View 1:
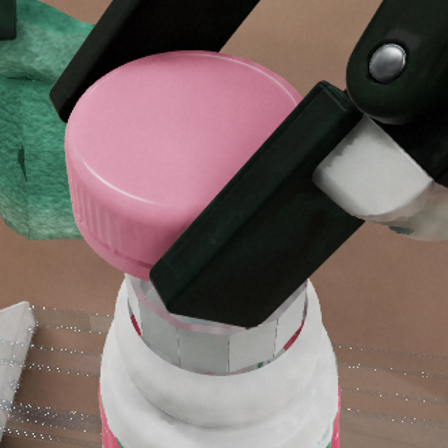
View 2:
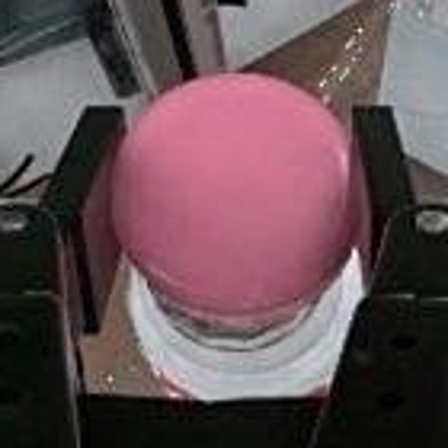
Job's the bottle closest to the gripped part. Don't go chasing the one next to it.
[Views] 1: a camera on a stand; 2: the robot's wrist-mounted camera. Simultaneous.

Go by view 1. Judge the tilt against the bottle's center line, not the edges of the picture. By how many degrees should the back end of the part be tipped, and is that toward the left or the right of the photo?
2°, toward the left.
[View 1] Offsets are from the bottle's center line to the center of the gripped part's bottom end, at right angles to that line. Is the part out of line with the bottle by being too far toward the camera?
No
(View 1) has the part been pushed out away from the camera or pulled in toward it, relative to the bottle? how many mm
pushed out away from the camera, 1 mm
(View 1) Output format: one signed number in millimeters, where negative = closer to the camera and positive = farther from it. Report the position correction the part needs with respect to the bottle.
-1
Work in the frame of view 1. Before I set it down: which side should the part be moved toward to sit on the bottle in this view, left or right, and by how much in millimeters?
Right, 5 millimeters
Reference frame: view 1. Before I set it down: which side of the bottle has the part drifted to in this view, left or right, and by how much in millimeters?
Left, 5 millimeters
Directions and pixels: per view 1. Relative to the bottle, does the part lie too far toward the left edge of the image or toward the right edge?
It lies too far toward the left edge.
